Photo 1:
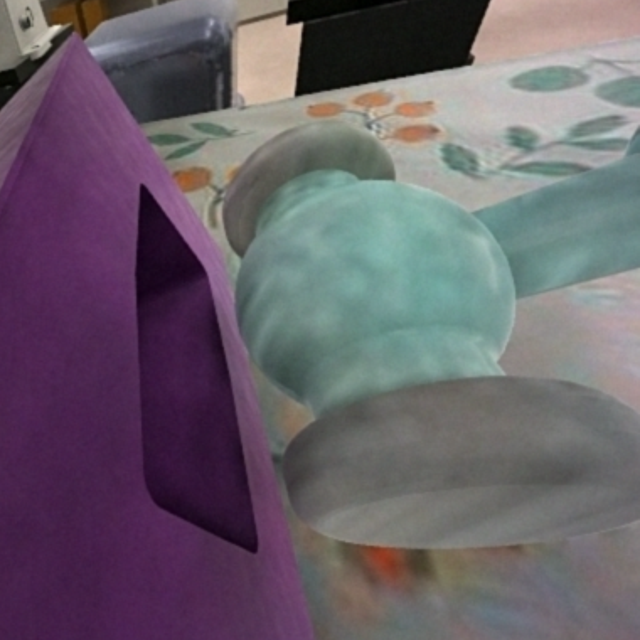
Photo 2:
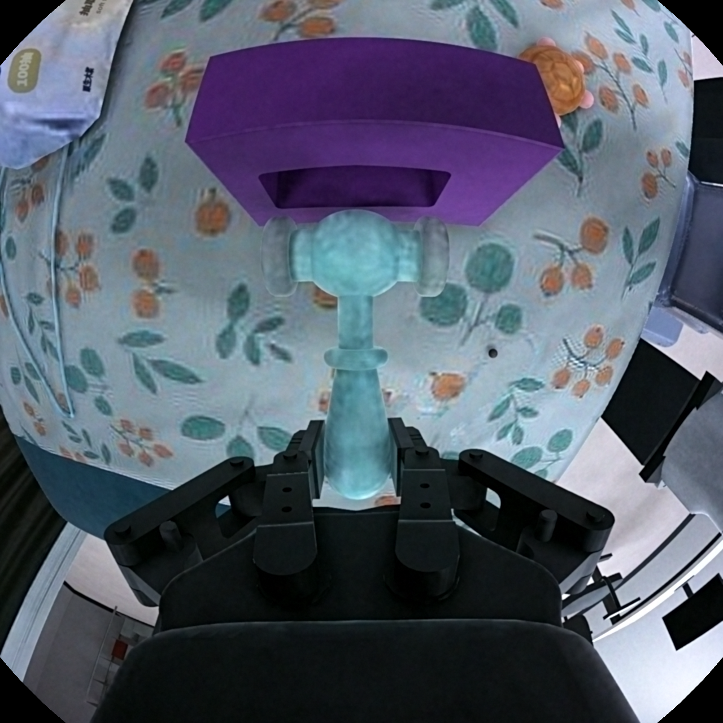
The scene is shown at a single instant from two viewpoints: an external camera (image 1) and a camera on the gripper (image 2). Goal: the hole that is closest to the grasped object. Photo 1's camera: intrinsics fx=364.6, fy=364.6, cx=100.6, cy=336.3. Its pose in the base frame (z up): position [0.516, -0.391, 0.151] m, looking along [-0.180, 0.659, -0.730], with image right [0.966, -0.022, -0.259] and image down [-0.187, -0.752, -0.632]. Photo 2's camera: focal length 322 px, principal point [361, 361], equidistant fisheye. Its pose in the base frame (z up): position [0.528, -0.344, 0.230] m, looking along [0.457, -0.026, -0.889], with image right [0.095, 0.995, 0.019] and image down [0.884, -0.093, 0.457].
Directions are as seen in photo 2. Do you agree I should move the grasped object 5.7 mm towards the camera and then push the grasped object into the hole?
No. Tilt the grasped object's rear end 5° towards the camera, pivoting on its leading end. Then make that move, and guide it straight in.
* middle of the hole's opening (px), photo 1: [190, 334]
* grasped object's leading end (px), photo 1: [241, 334]
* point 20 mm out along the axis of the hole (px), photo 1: [294, 291]
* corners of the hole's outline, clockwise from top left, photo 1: [136, 172], [210, 274], [265, 559], [134, 496]
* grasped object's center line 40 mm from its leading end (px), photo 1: [513, 250]
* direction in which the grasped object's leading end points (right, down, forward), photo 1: [-0.83, 0.31, 0.46]
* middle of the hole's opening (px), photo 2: [354, 188]
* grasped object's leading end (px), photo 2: [355, 211]
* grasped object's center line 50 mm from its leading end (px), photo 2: [355, 329]
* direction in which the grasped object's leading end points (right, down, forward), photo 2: [0.00, -0.99, -0.15]
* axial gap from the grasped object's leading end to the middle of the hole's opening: 8.2 mm
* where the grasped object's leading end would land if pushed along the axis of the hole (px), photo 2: [355, 194]
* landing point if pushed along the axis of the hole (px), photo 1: [203, 348]

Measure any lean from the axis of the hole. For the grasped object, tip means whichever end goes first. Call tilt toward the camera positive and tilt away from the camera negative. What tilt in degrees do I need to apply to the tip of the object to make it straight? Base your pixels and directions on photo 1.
-4°
